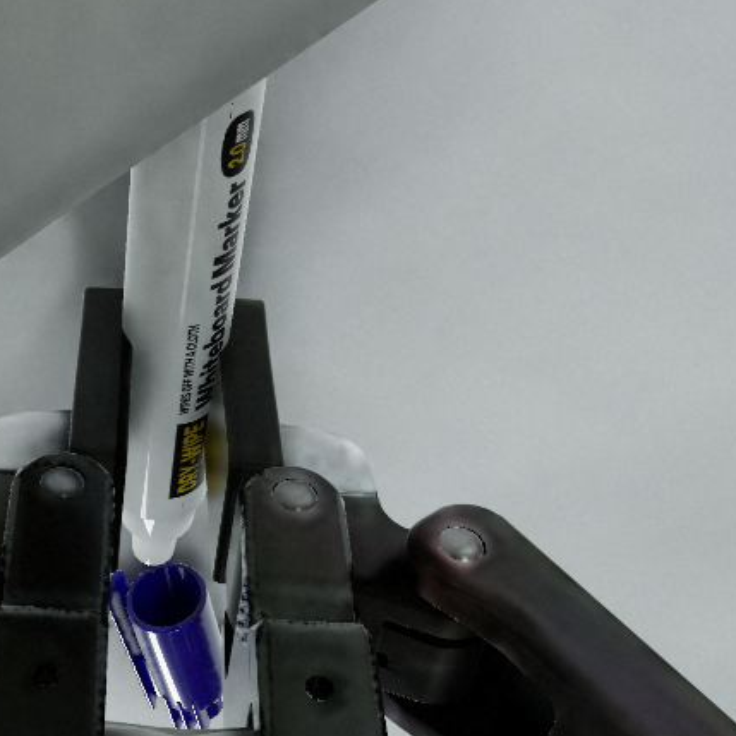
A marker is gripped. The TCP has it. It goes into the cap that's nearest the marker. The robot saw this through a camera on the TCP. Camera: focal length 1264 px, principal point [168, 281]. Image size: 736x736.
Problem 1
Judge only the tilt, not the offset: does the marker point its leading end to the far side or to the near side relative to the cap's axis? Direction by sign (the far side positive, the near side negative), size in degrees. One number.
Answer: 11

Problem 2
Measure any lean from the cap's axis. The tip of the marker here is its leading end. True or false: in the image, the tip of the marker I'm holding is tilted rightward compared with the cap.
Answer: False

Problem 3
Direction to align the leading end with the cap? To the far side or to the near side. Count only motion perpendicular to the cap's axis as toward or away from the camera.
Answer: Far side

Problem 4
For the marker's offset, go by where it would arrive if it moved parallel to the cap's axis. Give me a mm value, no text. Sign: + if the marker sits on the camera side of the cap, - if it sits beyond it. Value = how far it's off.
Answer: 3
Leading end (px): [151, 568]
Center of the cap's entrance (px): [165, 596]
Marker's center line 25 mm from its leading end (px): [159, 491]
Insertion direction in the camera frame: [0.19, 0.74, 0.64]
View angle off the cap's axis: 37°
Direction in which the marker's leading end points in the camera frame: [-0.06, 0.67, 0.74]
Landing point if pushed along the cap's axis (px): [165, 609]
